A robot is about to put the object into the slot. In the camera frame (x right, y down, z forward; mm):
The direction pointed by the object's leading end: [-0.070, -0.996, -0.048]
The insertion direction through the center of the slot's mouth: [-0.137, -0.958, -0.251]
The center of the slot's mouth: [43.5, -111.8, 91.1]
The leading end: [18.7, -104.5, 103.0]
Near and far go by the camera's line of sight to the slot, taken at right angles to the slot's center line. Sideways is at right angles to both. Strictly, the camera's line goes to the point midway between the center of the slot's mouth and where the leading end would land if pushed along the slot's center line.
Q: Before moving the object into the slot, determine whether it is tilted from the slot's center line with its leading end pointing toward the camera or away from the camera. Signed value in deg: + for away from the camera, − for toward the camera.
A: 12
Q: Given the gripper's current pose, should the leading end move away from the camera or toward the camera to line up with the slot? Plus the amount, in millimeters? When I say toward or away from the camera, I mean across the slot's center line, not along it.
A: 0.7 mm toward
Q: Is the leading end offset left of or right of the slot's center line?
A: left
